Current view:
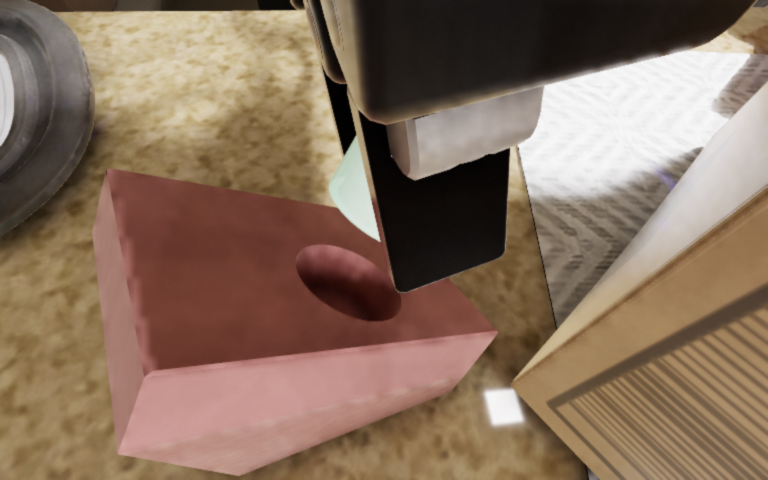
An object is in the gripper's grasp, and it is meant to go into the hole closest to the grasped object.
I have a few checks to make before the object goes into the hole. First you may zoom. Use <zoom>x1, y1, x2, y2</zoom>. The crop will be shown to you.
<zoom>220, 140, 490, 410</zoom>
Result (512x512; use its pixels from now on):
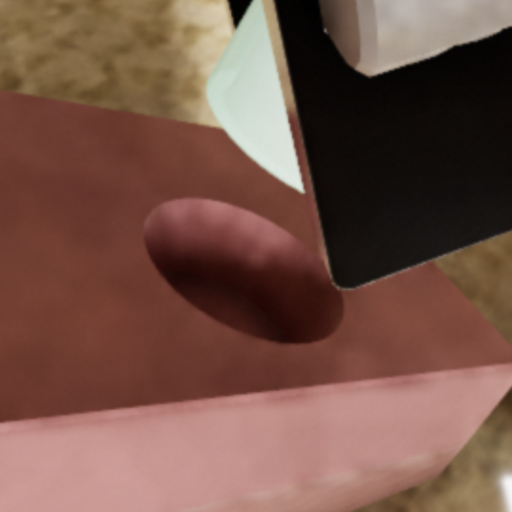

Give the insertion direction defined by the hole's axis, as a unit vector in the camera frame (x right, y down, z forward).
[-0.46, 0.80, 0.39]

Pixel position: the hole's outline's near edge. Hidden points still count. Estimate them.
x=217, y=321

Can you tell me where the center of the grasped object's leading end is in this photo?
x=302, y=139

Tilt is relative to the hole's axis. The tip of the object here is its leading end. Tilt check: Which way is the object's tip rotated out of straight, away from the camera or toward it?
The tip is rotated 2° away from the camera.

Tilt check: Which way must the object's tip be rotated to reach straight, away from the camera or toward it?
The tip must be rotated 2° toward the camera.

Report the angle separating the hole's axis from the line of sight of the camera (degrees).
60°

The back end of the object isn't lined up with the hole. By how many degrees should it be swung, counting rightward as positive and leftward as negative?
-5°

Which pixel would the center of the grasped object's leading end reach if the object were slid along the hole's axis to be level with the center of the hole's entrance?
x=234, y=262

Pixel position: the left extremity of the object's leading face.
x=209, y=77

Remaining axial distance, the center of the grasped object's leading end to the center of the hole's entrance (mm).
17.7 mm

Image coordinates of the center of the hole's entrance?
x=247, y=265

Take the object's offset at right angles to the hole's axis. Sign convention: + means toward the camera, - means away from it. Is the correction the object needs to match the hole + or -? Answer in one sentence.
The correction is -.

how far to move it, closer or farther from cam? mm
farther, 0.9 mm

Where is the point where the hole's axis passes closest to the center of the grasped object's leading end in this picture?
x=315, y=144

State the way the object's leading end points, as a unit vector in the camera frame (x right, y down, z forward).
[-0.52, 0.74, 0.42]

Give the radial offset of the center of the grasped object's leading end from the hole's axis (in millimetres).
1.8 mm
